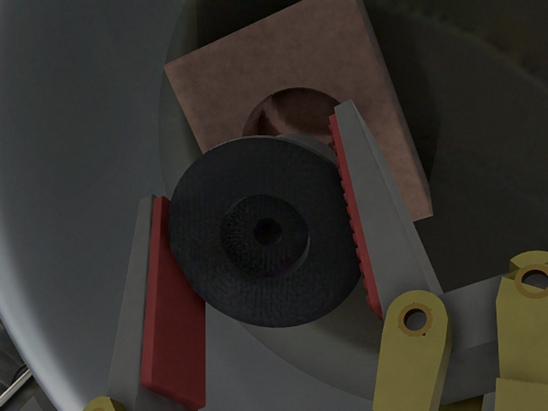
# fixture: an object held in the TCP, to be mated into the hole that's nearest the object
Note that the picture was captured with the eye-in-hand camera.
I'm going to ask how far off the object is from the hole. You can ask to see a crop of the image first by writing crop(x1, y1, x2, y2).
crop(160, 20, 480, 340)
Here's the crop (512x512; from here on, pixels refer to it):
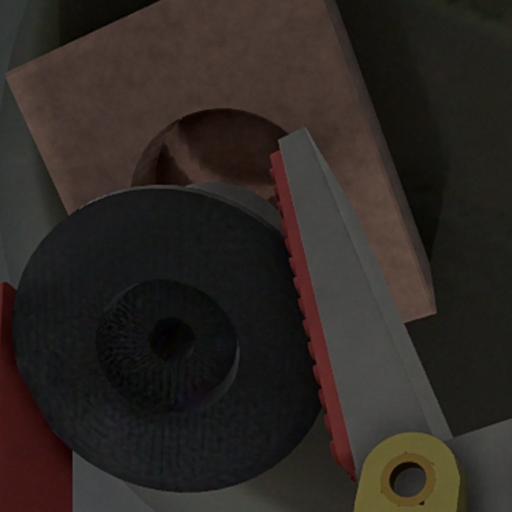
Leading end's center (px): (214, 267)
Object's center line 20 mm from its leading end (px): (196, 299)
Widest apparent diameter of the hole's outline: 195 px
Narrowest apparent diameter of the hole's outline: 187 px
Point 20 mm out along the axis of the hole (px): (206, 231)
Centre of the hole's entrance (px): (223, 207)
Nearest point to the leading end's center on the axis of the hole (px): (212, 222)
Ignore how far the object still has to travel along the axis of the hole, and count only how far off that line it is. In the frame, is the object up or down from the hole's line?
It's down from the line in the frame.
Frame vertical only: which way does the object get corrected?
Toward the top
